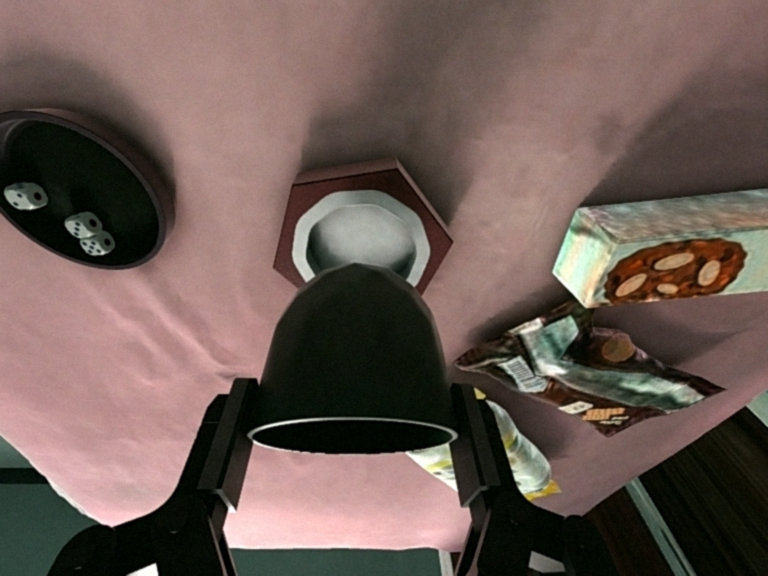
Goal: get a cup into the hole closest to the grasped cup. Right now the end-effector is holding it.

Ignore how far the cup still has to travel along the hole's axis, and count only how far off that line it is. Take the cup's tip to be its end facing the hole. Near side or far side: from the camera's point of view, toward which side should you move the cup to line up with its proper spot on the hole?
Near side

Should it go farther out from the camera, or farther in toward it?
Farther in toward the camera, 1 mm.

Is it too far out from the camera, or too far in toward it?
Too far out from the camera, 1 mm.

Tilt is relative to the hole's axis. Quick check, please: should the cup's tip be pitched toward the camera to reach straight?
No

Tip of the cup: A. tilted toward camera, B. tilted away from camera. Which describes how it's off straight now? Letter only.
A
